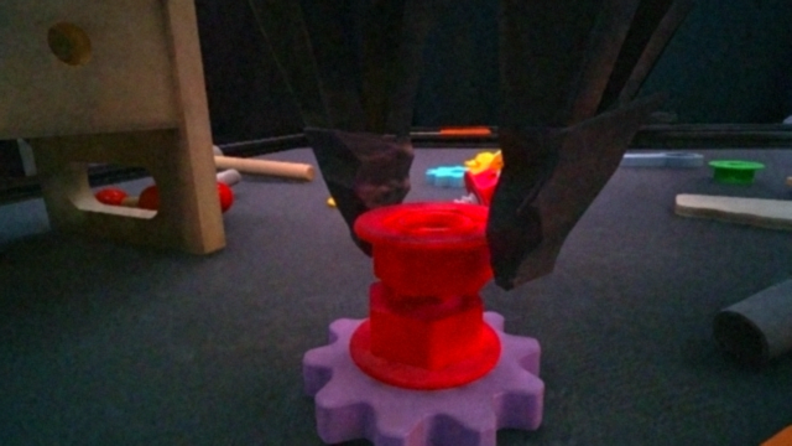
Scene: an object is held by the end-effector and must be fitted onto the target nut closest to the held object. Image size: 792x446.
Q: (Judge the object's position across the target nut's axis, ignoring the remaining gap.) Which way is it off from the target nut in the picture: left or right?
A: Right
